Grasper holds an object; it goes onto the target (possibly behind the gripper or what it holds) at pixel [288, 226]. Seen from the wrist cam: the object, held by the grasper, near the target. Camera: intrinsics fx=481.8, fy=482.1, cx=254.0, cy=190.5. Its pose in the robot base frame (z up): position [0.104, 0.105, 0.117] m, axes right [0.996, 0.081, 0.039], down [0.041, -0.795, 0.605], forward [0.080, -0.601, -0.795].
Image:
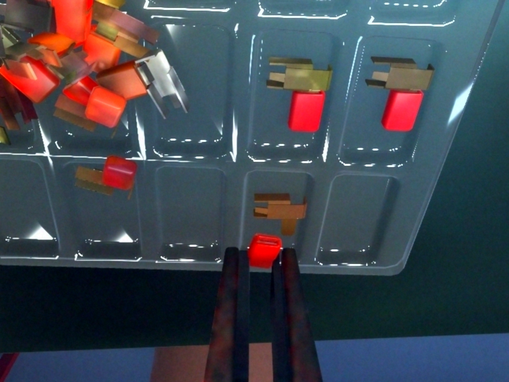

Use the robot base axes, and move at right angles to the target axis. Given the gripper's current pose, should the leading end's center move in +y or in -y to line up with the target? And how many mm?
-y, 1 mm
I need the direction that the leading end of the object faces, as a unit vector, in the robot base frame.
[0.03, 0.18, -0.98]
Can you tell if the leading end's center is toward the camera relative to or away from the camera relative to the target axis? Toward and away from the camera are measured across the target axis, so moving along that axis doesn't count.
toward
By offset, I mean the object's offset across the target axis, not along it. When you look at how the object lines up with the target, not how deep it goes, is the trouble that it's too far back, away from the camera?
No
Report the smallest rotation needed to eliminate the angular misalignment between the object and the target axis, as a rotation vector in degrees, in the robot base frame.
[-11, 1, 0]
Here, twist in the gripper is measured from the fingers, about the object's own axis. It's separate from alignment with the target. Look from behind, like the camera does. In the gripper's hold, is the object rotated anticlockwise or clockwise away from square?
It's rotated clockwise by 13 degrees.
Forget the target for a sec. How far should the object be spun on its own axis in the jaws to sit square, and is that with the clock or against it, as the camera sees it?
13 degrees against the clock
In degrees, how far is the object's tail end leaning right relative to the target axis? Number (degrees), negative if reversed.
-3
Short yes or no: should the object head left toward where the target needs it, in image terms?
No
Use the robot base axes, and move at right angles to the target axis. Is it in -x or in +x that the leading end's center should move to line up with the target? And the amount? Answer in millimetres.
+x, 9 mm
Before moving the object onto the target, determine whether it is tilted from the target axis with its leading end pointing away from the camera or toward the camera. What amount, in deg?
toward, 10°
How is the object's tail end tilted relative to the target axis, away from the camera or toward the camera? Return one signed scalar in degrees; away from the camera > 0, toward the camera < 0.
+10
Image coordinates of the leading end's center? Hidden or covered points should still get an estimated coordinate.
(262, 245)
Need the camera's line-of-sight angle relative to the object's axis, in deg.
54°
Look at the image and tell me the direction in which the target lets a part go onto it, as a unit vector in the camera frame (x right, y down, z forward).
[-0.04, -0.61, 0.80]
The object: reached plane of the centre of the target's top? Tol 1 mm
no
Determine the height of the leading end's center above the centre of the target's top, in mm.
10 mm
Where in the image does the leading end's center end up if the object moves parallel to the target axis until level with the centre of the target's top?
(261, 222)
